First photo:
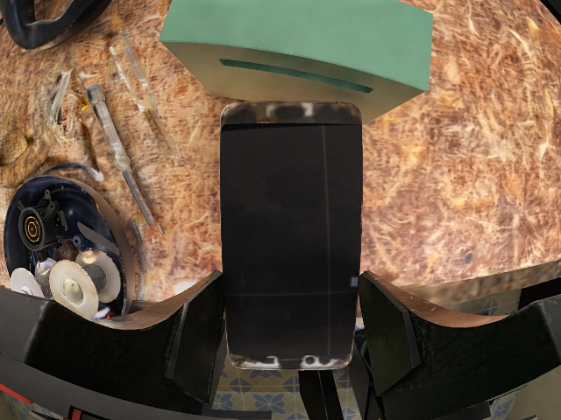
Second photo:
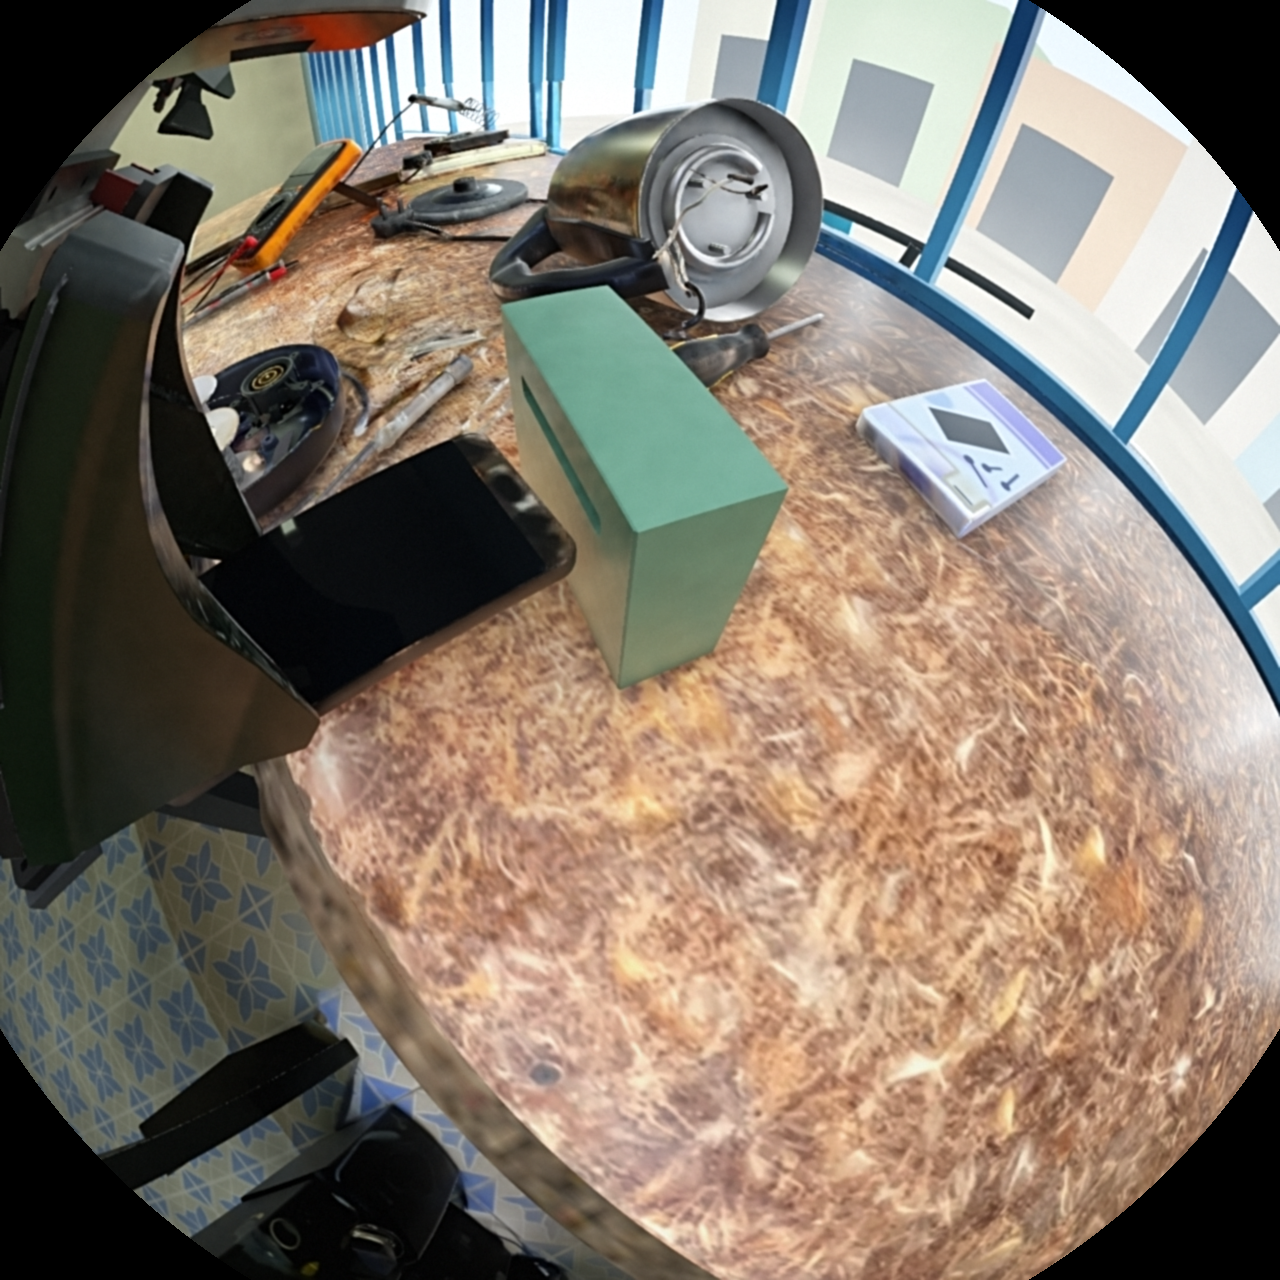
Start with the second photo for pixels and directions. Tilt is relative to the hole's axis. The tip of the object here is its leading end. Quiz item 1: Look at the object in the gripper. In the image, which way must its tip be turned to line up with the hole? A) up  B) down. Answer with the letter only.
B
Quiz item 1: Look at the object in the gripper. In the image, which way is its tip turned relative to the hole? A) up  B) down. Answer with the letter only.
A
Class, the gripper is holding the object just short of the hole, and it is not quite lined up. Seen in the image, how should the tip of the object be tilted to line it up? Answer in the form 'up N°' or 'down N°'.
down 6°
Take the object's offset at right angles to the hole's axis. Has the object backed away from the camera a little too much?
Yes
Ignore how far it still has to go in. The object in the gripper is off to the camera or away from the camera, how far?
Away from the camera, 10.6 mm.
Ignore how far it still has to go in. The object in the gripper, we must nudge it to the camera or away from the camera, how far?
To the camera, 10.6 mm.
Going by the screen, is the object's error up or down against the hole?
The error is down on the screen.
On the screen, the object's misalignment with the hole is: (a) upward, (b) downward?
(b) downward
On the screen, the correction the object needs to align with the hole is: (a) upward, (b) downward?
(a) upward
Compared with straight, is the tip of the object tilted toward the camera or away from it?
The tip is tilted 10° away from the camera.
